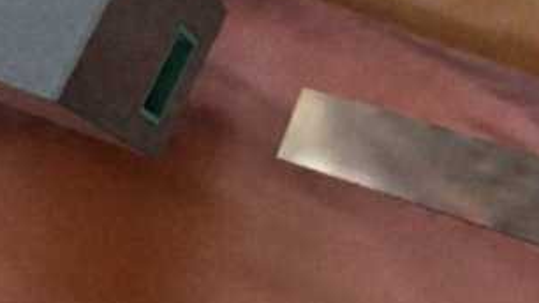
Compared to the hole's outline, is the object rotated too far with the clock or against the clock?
against
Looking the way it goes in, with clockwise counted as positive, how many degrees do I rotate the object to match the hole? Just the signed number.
+4
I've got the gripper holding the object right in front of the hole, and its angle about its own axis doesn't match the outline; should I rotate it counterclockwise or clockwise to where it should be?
Rotate it 4° clockwise.
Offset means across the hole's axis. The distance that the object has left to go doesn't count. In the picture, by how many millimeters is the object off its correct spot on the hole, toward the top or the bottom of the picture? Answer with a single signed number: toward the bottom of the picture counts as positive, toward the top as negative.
+1 mm
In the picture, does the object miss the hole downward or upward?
It misses downward in the picture.
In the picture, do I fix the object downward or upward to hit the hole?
Fix it upward in the picture.
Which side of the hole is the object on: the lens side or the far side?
the far side
